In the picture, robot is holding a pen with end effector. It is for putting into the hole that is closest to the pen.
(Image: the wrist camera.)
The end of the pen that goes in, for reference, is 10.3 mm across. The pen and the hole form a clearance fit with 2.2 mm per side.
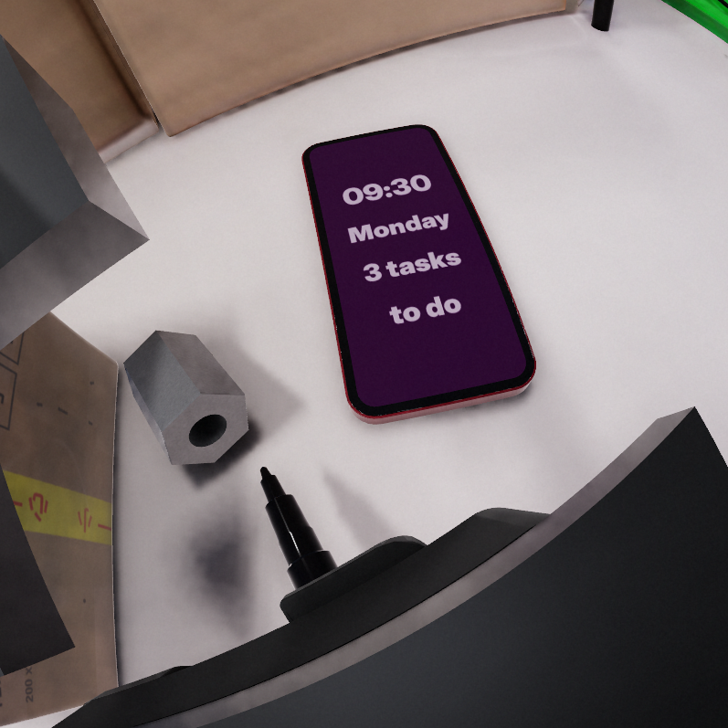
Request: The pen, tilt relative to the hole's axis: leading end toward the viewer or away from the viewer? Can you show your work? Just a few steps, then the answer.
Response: If it were straight, the pen would be seen about 57° from end-on
It's seen about 60° from end-on
Its tail end leans 60 - 57 = 3° away from the viewer, so its leading end points toward the viewer
So: toward
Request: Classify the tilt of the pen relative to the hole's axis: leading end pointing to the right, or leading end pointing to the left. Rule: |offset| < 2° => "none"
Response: right
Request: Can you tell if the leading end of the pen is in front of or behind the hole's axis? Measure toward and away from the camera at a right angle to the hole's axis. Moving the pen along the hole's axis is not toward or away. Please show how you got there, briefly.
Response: Leading end at (262,466), hole at (208,431)
Gap along the axis ≈ 21.5 mm
Pushed straight in, it lands at (231,426)
Its miss has a component of 10.1 px away from the viewer
Scale that way ≈ 1.8 px/mm
Offset = 10.1 / 1.8 = 5.6 mm
So: behind
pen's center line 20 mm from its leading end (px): (286,516)
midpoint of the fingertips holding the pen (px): (362,659)
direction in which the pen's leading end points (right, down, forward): [-0.38, -0.63, 0.68]
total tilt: 11°
